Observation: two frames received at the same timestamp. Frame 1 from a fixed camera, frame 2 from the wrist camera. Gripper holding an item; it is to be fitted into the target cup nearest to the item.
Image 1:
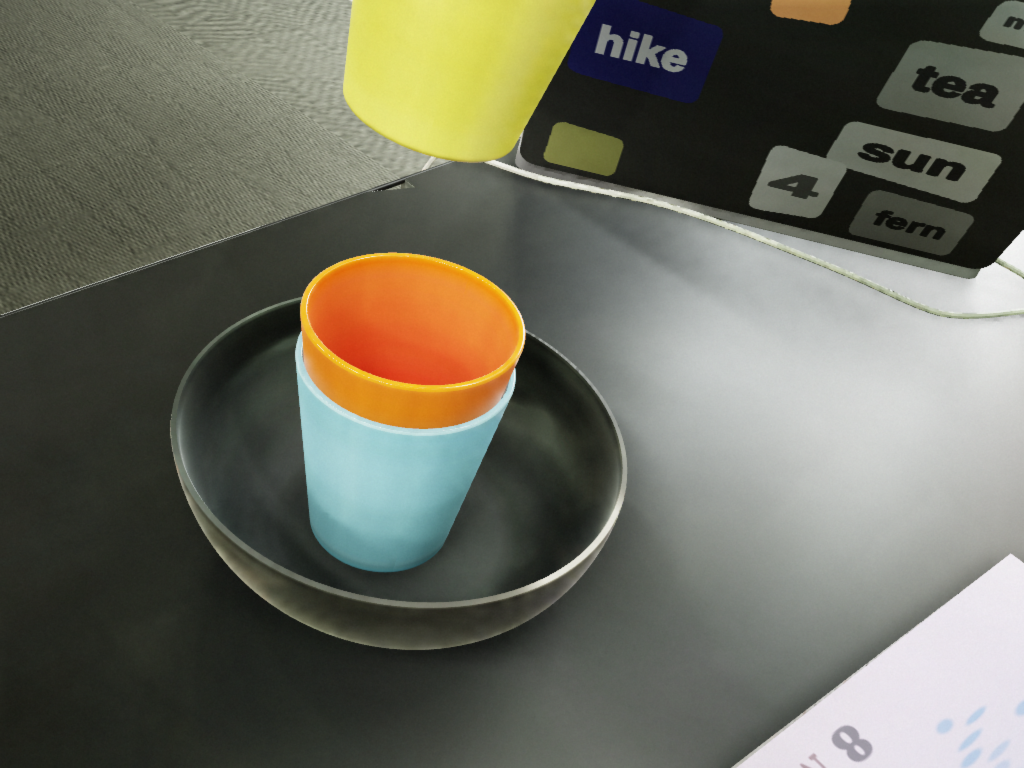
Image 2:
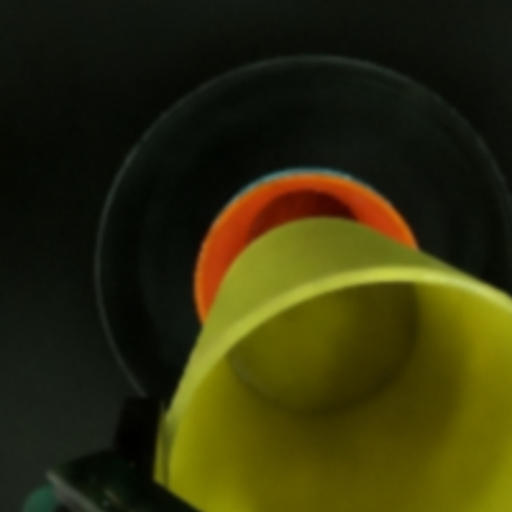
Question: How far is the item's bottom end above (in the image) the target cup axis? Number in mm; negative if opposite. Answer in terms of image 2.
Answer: 7.6

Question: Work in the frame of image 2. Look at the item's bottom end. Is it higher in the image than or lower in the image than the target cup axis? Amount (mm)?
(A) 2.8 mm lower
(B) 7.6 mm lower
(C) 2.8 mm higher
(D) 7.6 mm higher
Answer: D

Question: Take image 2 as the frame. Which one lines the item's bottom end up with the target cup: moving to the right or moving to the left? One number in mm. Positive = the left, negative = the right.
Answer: 0.8

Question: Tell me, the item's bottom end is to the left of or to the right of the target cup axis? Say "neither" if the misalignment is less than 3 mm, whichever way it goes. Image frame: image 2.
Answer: neither

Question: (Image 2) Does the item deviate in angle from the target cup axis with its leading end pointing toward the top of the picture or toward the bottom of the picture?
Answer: Up

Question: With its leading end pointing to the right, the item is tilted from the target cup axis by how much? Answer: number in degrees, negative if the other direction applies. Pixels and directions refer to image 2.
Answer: -6

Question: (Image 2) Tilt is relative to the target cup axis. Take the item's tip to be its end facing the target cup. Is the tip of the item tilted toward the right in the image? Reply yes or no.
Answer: no

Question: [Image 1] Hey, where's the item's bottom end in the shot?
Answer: (429, 117)

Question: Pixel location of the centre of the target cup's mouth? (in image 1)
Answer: (415, 316)

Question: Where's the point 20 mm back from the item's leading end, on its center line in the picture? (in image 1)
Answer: (448, 58)

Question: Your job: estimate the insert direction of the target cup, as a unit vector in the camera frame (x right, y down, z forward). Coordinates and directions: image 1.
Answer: [-0.19, 0.76, 0.62]

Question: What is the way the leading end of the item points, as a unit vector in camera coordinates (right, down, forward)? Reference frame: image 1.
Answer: [-0.33, 0.76, 0.57]

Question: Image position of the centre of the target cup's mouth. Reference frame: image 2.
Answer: (309, 288)

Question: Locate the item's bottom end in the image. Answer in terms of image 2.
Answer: (319, 319)

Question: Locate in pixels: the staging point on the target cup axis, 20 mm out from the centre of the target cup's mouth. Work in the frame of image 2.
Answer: (311, 302)

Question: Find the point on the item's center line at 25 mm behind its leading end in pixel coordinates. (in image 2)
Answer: (333, 356)

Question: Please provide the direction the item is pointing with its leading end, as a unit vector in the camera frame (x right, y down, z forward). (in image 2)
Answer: [-0.05, -0.30, 0.95]

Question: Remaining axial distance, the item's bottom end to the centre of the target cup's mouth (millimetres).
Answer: 71.7 mm

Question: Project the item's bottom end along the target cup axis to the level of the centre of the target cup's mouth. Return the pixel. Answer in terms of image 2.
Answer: (312, 266)

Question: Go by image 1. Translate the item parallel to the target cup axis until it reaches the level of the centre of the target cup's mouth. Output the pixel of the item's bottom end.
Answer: (398, 305)

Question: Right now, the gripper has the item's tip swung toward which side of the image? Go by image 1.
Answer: Left

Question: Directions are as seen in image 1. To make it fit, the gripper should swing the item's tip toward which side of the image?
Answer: Right
